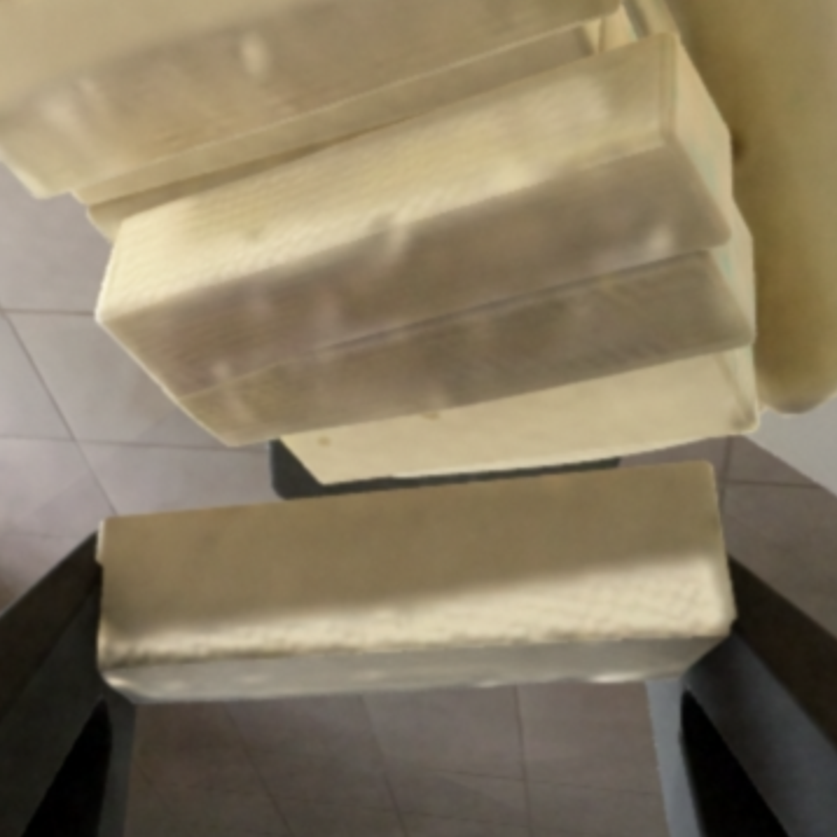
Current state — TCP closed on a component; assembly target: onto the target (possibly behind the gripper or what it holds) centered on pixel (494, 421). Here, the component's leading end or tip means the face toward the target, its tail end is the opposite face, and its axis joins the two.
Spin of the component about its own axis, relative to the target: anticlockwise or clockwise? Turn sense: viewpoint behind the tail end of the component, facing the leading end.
Clockwise
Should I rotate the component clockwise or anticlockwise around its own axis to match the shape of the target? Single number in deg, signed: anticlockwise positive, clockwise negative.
14
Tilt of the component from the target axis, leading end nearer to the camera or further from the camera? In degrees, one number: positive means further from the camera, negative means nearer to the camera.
-11
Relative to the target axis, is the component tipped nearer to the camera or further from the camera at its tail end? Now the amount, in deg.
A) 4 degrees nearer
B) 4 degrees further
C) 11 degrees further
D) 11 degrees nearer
C
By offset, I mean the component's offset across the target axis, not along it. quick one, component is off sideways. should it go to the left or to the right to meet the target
to the right
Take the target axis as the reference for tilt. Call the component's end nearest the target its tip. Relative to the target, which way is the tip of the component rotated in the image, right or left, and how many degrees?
Left, 10 degrees
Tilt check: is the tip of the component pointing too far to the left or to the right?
left
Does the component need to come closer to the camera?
No.
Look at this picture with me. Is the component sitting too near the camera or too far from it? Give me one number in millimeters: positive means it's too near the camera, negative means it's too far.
+11.1 mm
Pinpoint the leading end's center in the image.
(389, 521)
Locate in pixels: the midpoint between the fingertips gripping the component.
(388, 578)
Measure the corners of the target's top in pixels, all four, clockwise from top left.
(250, 410), (717, 335), (761, 433), (321, 488)
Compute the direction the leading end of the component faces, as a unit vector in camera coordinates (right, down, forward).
[-0.01, -0.89, 0.46]
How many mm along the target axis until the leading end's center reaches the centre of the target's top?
19.0 mm
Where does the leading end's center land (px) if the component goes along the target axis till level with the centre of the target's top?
(418, 343)
